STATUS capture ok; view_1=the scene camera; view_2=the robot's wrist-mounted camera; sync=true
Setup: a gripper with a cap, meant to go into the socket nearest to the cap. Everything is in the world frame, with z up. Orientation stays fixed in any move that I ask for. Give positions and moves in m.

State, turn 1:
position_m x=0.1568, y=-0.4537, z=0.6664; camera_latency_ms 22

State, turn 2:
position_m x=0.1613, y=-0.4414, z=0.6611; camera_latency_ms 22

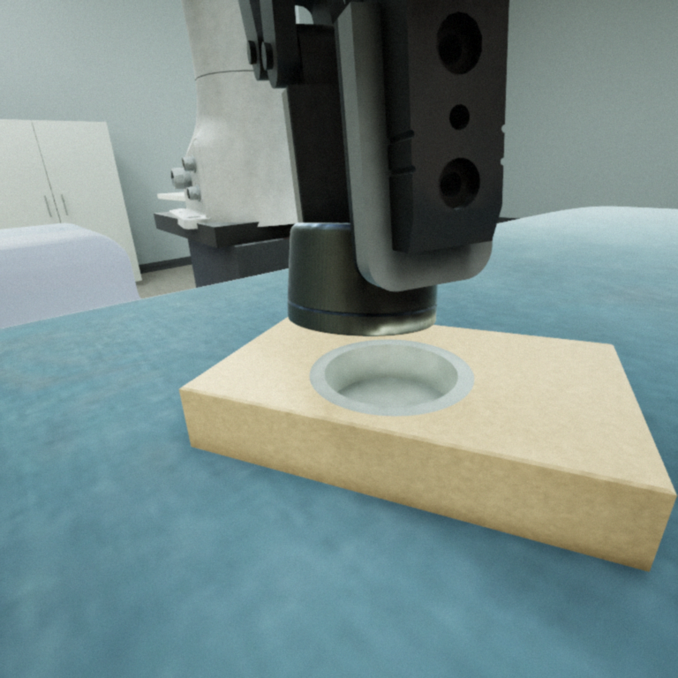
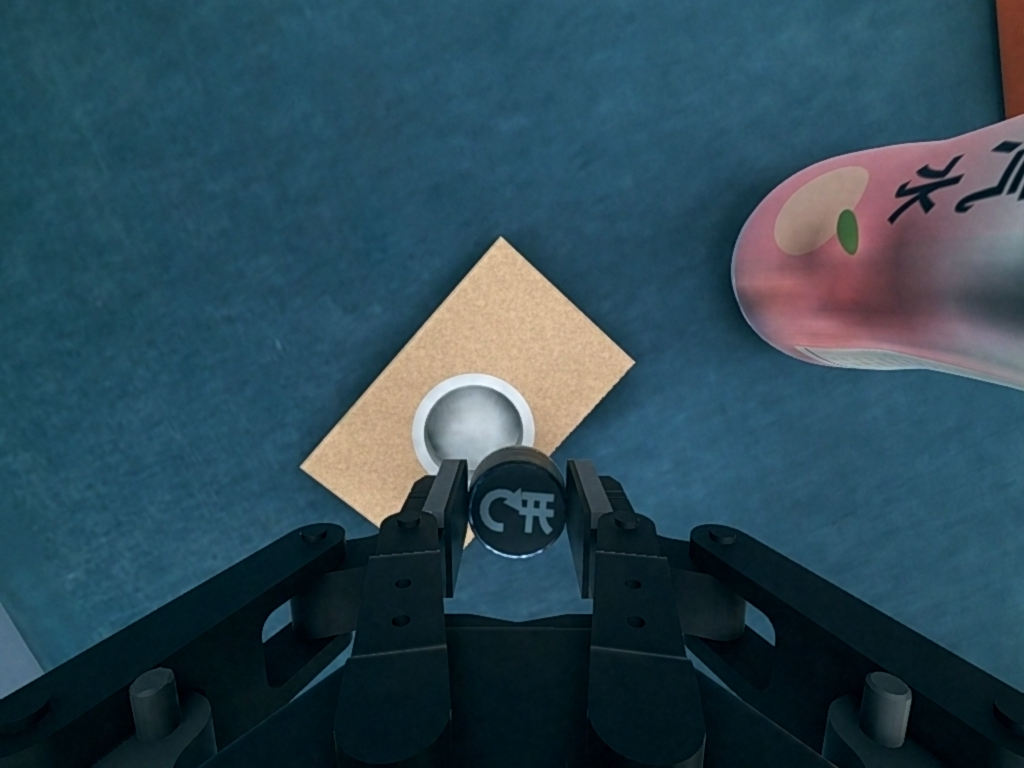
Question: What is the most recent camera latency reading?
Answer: 22 ms
